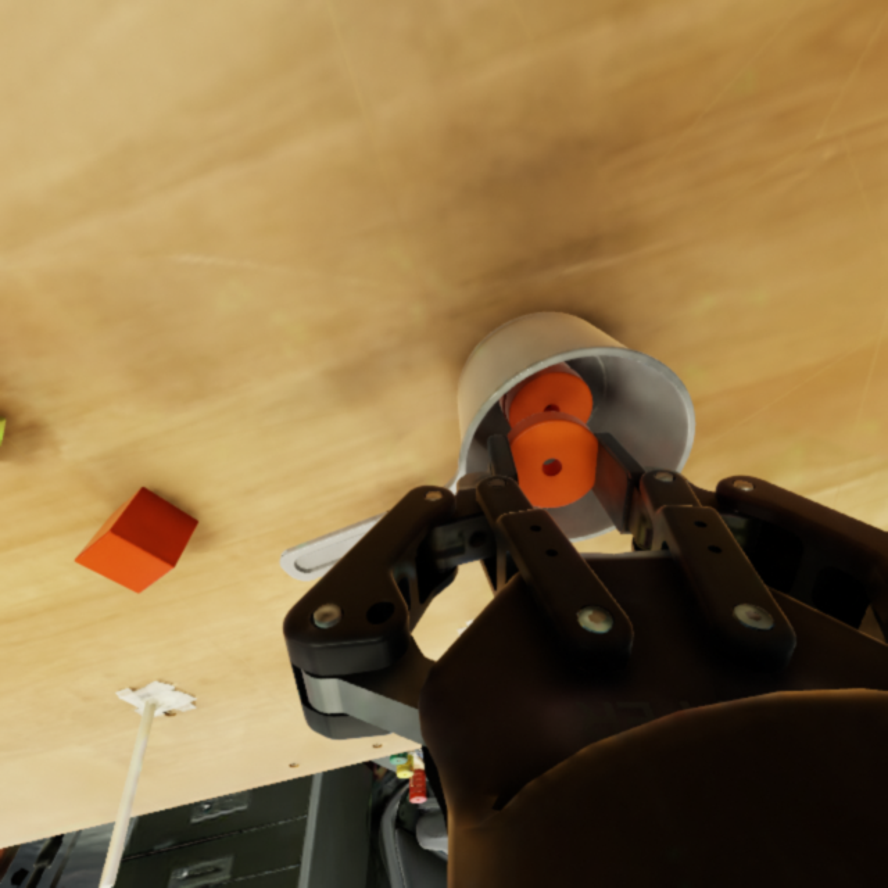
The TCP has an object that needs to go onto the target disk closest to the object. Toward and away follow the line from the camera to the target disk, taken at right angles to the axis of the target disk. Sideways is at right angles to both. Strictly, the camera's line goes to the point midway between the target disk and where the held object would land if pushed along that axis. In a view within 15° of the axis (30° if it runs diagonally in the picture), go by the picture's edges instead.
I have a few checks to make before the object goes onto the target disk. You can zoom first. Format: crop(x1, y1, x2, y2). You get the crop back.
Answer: crop(410, 310, 650, 550)
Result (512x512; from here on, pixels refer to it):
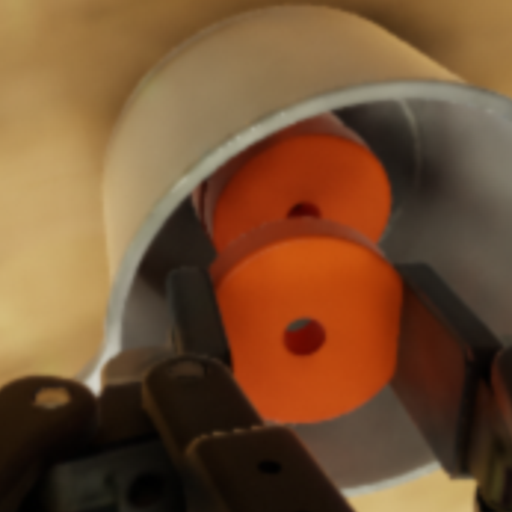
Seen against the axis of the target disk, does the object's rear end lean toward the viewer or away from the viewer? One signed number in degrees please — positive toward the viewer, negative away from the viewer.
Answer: +11
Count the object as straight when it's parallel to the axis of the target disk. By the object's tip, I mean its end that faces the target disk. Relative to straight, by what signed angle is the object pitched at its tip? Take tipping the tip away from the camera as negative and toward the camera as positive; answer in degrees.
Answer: -11°
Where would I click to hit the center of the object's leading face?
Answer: [294, 310]
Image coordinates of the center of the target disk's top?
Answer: [302, 218]
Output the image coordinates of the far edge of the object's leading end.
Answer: [336, 385]
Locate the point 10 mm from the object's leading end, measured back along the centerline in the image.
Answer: [306, 335]
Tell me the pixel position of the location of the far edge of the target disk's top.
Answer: [335, 282]
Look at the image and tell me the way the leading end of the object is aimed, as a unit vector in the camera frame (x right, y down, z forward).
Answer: [0.01, -0.41, 0.91]
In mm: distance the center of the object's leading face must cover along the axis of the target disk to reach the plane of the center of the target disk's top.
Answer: 25.0 mm
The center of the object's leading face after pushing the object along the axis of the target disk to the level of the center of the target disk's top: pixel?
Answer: [260, 240]
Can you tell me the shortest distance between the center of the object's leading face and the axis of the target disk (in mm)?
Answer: 9.5 mm
